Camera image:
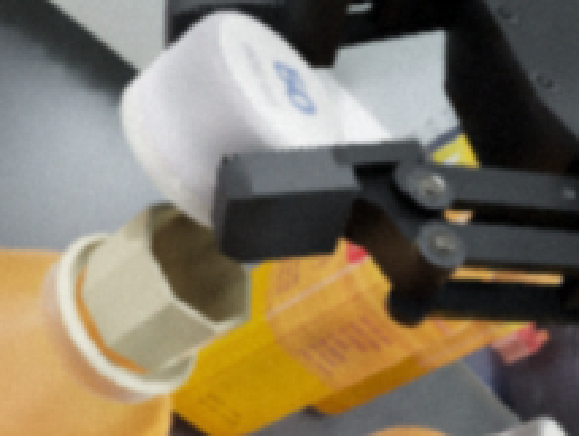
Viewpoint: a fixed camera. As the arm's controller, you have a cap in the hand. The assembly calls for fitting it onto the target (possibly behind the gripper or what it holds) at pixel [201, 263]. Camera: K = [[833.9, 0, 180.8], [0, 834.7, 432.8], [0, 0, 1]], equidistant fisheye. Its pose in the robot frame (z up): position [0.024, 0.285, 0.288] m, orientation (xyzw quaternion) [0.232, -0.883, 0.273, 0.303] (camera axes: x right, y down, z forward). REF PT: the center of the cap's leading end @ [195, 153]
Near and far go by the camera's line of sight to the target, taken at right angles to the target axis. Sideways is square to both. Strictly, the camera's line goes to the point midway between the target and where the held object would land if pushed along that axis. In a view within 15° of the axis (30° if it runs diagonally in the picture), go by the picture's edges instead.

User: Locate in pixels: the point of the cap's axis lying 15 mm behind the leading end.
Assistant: [257, 103]
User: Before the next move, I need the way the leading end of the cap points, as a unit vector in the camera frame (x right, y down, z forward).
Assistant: [-0.66, 0.35, 0.67]
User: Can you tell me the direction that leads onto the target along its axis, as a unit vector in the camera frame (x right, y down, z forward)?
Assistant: [-0.66, 0.34, 0.67]
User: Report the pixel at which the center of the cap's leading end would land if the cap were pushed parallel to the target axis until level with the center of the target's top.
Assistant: [159, 181]
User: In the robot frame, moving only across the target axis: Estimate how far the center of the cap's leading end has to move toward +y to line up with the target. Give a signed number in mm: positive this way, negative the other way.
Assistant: 9.6
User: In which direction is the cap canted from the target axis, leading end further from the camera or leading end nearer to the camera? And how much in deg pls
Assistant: 0°
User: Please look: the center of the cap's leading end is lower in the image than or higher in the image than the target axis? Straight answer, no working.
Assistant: higher
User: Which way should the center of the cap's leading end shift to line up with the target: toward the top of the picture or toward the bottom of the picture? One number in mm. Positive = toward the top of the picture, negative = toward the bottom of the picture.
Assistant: -15.8
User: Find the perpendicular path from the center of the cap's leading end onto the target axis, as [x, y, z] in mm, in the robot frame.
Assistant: [-13.5, 9.6, 0.0]
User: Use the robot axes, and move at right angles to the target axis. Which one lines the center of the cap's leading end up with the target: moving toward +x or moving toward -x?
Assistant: -x
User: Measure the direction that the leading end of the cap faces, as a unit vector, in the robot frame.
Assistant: [-0.01, 0.00, -1.00]
